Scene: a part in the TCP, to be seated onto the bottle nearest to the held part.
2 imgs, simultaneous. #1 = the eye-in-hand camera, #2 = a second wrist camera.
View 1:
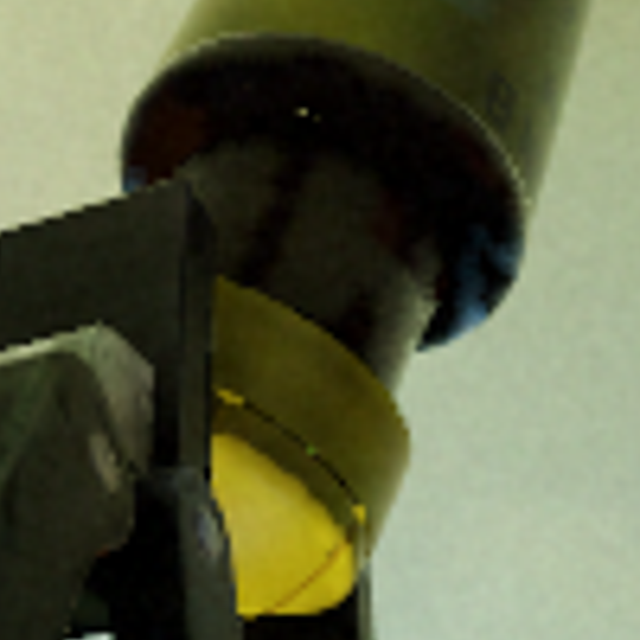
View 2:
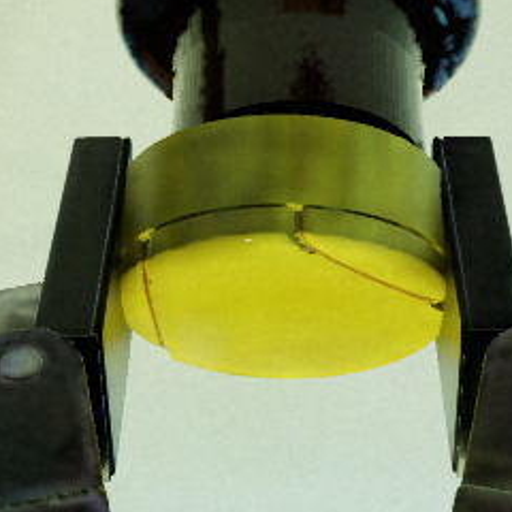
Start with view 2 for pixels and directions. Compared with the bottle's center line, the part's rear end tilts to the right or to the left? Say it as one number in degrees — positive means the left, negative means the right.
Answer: 0.0
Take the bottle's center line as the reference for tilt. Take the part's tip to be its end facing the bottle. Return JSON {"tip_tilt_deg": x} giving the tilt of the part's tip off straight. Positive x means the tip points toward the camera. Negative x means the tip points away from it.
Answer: {"tip_tilt_deg": 6.4}
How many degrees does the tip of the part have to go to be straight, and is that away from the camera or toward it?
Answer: 6.4°, away from the camera
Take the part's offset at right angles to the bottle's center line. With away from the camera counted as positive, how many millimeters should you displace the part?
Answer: 1.1 mm
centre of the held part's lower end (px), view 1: (236, 392)
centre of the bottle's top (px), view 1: (242, 378)
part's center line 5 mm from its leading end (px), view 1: (215, 428)
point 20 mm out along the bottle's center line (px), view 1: (175, 530)
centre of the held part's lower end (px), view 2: (284, 193)
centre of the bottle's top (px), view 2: (297, 177)
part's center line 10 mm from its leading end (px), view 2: (283, 269)
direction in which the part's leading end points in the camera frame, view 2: [0.01, -0.84, 0.55]
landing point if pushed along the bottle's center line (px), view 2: (284, 171)
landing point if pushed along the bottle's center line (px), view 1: (246, 369)
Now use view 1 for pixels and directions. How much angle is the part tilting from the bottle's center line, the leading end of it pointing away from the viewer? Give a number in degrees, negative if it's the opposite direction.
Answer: -3.8
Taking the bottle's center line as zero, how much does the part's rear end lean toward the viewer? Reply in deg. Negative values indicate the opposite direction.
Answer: -3.8
